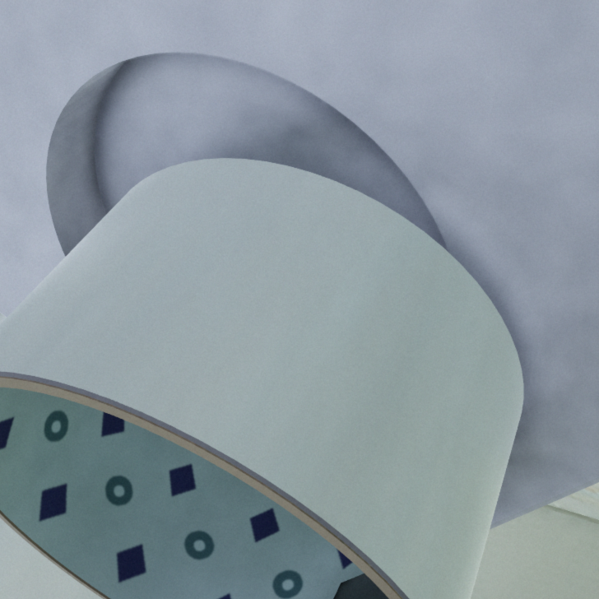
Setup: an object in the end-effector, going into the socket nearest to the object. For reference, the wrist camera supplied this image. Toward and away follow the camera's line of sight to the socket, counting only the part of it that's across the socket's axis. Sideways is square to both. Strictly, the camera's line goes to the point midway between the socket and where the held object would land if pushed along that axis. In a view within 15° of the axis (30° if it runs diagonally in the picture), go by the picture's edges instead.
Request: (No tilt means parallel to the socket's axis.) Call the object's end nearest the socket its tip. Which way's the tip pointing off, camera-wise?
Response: Toward the camera.
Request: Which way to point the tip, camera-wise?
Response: Away from the camera.
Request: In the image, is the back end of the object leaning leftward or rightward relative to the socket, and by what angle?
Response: Rightward, 3°
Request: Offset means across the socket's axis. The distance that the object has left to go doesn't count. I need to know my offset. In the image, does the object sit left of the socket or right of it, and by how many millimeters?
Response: Right of it, 16.7 mm
